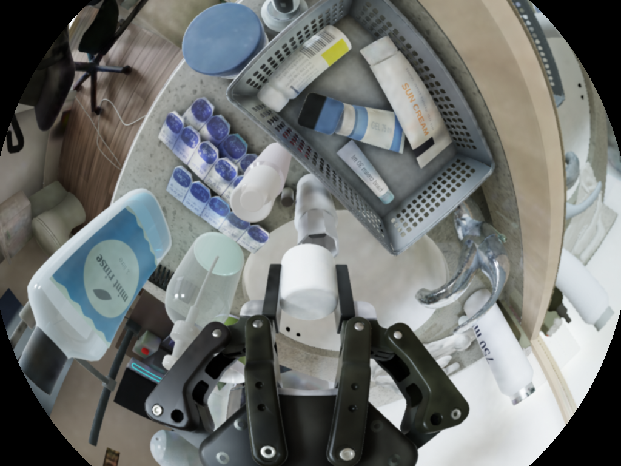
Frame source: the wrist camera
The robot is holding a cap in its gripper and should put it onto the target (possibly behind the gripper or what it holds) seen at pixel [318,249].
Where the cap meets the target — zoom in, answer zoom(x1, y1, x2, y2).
zoom(220, 190, 350, 320)
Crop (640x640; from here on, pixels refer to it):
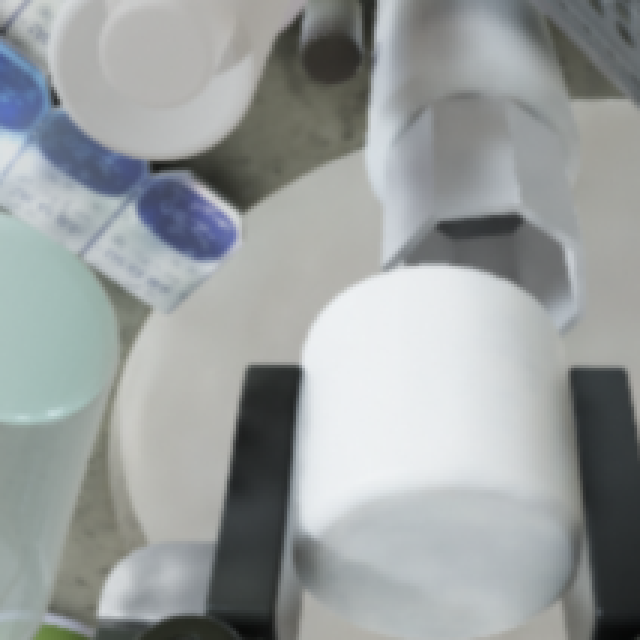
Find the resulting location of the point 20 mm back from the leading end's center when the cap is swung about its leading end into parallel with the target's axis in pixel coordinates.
(435, 465)
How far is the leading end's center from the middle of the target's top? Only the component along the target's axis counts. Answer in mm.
7 mm
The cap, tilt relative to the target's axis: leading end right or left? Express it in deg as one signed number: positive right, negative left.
0
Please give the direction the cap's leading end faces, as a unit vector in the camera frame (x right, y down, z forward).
[-0.02, -0.59, 0.81]
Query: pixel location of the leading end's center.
(433, 358)
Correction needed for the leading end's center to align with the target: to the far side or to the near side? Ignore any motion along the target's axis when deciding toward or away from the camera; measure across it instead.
Near side
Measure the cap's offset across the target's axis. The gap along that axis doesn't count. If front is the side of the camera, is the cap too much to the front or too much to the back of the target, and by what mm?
Too much to the back, 5 mm.
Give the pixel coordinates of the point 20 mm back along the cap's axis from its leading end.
(436, 474)
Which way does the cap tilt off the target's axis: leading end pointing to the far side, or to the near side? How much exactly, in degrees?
4° to the near side
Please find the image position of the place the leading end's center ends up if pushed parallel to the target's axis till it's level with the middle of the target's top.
(432, 326)
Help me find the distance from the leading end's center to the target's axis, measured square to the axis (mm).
9
